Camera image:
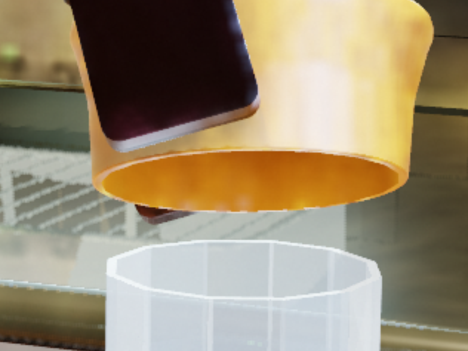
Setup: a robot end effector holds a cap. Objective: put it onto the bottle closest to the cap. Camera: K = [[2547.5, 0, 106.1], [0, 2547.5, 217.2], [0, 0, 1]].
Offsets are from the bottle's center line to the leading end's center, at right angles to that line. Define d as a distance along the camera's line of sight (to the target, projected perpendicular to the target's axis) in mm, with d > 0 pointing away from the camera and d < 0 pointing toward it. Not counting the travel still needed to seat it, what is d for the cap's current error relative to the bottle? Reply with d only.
-8
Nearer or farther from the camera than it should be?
nearer
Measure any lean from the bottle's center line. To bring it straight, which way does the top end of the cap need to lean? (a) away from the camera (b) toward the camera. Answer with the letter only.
b
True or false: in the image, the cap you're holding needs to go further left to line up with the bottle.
True
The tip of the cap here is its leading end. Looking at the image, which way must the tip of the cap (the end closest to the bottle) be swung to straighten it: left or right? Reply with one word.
left
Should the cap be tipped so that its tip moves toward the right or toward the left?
Its tip should move toward the left.
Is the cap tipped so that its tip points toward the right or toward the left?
Its tip points toward the right.
